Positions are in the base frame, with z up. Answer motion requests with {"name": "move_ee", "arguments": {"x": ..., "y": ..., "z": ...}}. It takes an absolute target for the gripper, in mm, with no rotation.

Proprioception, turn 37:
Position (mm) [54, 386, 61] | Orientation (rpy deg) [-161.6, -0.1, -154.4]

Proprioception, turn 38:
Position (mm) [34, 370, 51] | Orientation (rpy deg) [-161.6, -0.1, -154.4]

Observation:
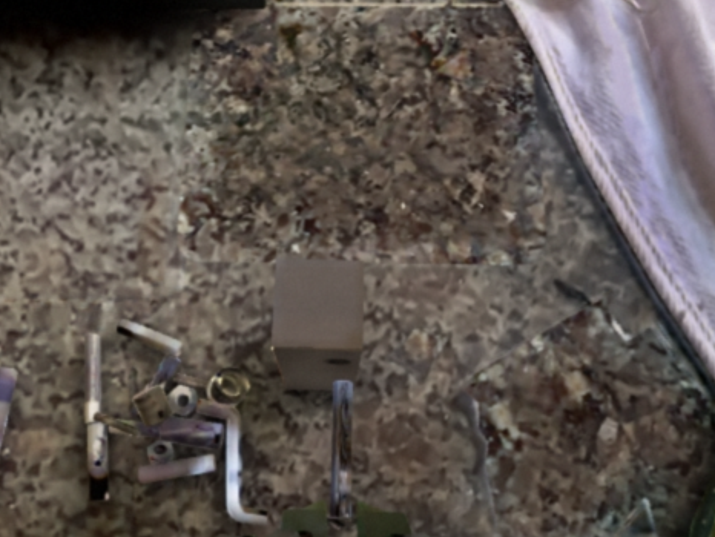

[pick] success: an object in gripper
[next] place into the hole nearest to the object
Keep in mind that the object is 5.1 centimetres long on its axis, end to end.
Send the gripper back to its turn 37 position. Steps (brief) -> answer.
Now at [34, 370, 51]
Move by [20, 16, 10]
x: 34 + 20 = 54
y: 370 + 16 = 386
z: 51 + 10 = 61
Answer: {"name": "move_ee", "arguments": {"x": 54, "y": 386, "z": 61}}
